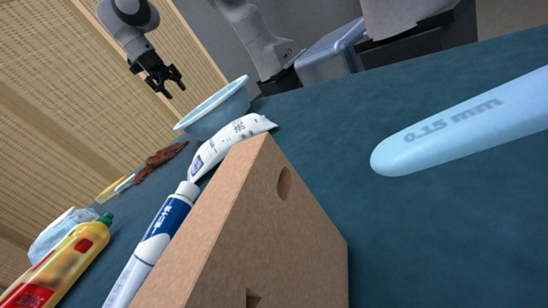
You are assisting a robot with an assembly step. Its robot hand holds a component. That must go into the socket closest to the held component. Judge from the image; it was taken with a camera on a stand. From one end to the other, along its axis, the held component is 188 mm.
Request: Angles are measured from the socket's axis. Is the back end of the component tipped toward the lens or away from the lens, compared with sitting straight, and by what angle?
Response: Toward the lens, 6°

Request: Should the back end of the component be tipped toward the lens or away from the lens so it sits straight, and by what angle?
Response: Away from the lens, 6°

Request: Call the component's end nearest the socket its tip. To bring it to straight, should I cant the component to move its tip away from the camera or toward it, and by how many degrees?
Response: Tip toward the camera, 6°

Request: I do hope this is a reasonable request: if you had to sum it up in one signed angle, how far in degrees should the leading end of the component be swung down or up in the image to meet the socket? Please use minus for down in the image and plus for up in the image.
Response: +8°

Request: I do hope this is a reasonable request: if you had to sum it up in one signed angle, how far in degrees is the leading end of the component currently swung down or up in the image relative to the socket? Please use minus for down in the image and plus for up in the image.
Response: -8°

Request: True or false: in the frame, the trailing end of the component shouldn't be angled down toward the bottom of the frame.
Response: False
